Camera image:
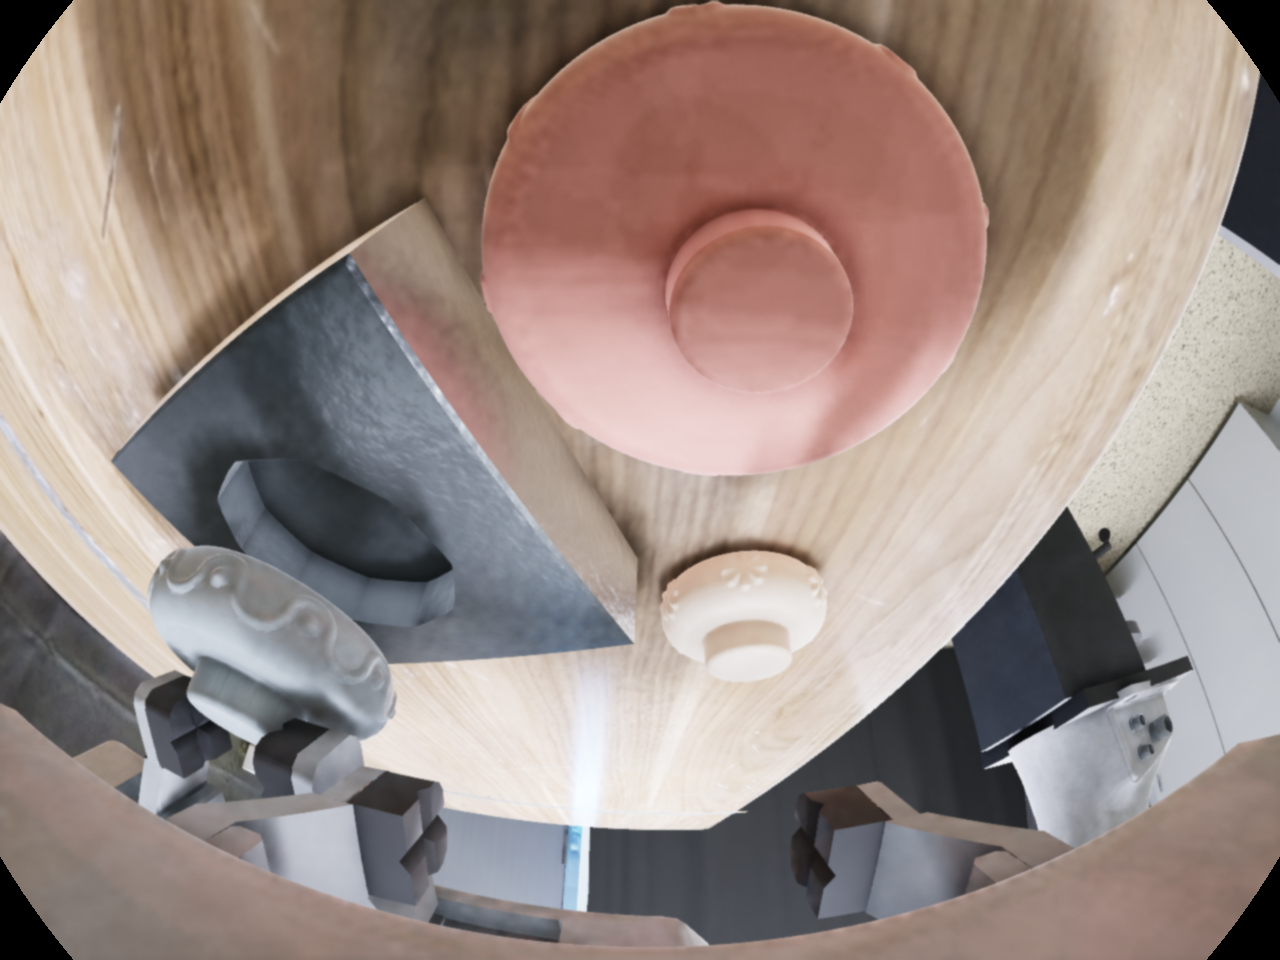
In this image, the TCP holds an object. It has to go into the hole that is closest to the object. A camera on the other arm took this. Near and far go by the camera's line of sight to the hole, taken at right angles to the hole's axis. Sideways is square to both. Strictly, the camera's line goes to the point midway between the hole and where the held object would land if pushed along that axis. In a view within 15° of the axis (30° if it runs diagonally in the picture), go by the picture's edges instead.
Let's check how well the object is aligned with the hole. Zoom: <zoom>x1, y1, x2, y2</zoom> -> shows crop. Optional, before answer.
<zoom>120, 270, 660, 810</zoom>
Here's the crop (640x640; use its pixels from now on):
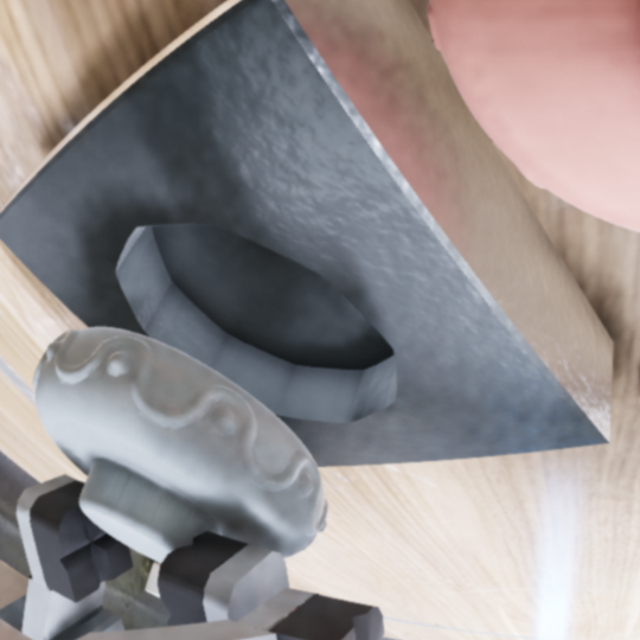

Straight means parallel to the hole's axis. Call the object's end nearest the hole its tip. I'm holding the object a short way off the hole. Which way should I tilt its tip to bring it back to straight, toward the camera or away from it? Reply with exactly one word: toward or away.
toward

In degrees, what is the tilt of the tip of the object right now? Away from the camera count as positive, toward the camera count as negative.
+2°

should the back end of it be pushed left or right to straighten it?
right

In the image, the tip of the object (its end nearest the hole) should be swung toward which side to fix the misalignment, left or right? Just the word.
left
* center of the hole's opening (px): (249, 340)
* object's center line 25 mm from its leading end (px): (142, 534)
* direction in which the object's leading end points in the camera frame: [0.04, -0.66, 0.75]
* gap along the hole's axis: 20.3 mm
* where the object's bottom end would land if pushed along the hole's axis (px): (229, 335)
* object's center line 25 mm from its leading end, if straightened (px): (148, 538)
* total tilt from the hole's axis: 4 degrees
